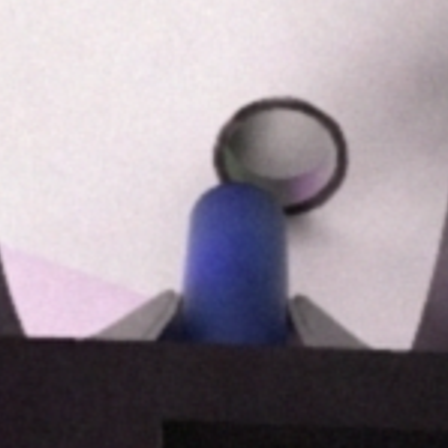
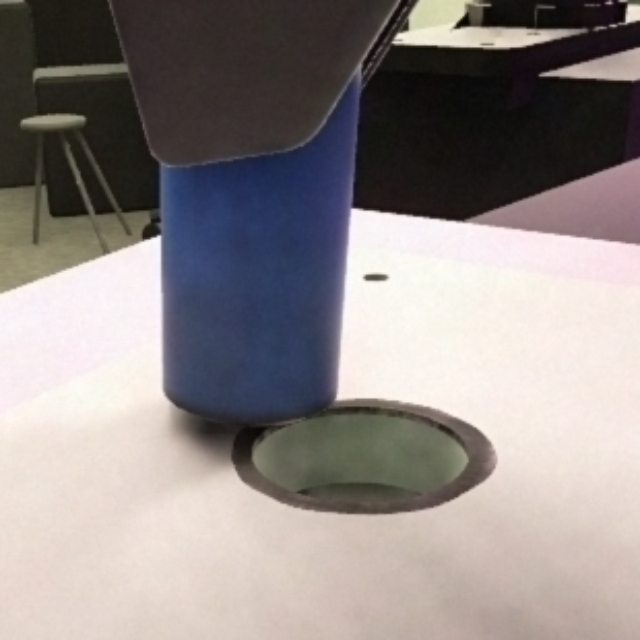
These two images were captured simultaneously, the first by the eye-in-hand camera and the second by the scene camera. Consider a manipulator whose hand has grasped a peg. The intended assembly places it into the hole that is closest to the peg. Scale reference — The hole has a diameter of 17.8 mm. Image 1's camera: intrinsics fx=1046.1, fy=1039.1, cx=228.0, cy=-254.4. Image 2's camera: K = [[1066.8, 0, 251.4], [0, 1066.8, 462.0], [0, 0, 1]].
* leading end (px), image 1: [237, 224]
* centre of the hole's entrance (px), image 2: [359, 450]
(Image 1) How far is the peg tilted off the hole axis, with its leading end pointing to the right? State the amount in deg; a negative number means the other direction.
1
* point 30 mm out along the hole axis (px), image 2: [364, 73]
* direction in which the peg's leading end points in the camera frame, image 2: [-0.03, 0.89, 0.45]
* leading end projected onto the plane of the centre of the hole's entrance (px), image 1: [237, 217]
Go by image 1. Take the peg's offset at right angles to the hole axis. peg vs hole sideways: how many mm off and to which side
7.2 mm, left
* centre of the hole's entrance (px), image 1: [280, 159]
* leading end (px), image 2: [249, 392]
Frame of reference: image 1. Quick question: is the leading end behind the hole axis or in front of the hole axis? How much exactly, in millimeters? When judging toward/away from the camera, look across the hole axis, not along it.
10.7 mm behind
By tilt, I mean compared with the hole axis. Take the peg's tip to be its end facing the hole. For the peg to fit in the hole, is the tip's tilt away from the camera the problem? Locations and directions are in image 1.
Yes
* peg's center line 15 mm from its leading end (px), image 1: [235, 286]
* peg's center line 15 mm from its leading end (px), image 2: [255, 228]
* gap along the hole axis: 1.7 mm
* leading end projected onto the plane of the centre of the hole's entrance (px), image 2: [250, 409]
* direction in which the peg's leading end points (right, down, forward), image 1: [0.03, -0.16, 0.99]
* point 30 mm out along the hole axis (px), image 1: [288, 294]
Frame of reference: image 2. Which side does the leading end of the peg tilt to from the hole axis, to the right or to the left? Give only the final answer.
left
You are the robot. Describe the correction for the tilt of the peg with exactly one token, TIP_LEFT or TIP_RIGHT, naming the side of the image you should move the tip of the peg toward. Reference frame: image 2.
TIP_RIGHT
